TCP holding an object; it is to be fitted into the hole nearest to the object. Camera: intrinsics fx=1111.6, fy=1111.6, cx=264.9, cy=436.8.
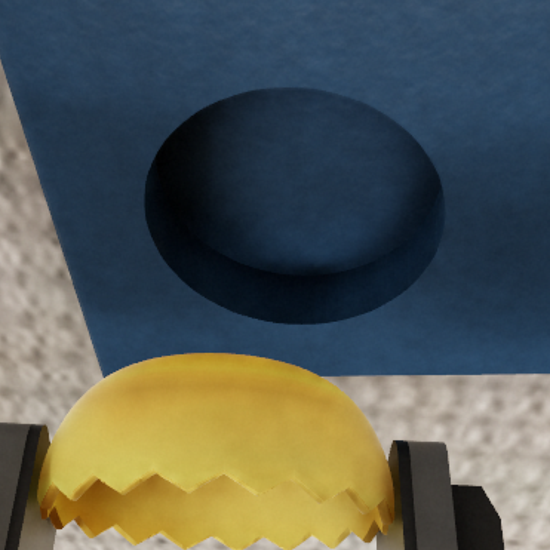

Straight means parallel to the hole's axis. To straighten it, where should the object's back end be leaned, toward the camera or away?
It should be leaned toward the camera.
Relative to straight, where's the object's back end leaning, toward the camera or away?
It's leaning away from the camera.
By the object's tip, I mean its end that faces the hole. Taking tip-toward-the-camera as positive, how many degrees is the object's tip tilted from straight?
24.4 degrees
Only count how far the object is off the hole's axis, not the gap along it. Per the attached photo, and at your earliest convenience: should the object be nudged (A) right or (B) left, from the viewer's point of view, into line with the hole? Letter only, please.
A
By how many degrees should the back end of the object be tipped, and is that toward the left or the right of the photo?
4.6°, toward the left.
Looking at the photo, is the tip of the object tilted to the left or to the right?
To the left.
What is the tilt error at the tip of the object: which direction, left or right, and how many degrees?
Left, 4.6°
